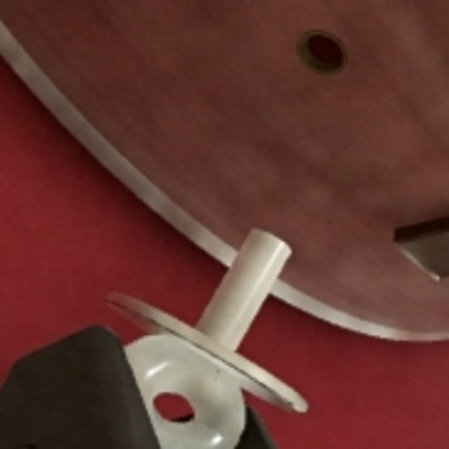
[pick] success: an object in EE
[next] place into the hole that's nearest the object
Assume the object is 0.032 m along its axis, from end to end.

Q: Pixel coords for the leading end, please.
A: (270, 240)
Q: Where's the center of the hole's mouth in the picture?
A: (321, 53)
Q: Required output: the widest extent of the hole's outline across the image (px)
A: 43 px
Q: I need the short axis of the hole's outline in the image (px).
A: 32 px
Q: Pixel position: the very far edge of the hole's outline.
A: (314, 68)
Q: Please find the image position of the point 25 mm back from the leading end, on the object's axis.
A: (168, 420)
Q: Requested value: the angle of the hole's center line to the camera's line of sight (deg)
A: 39 degrees
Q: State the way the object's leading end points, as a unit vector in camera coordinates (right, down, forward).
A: [0.50, -0.87, 0.01]
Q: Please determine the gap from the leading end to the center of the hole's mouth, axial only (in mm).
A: 33.0 mm
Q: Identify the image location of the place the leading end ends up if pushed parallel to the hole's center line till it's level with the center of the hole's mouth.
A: (346, 82)
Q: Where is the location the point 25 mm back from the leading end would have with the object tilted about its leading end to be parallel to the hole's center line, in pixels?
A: (185, 414)
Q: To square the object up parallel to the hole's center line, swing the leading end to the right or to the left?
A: left
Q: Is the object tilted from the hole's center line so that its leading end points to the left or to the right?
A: right
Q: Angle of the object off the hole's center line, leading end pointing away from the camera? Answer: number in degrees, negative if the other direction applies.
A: -22
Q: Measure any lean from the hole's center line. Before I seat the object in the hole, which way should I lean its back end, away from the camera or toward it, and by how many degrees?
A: Toward the camera, by 22 degrees.
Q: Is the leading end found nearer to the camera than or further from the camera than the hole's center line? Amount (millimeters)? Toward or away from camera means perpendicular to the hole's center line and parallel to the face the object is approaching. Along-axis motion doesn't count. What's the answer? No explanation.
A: further, 2.9 mm
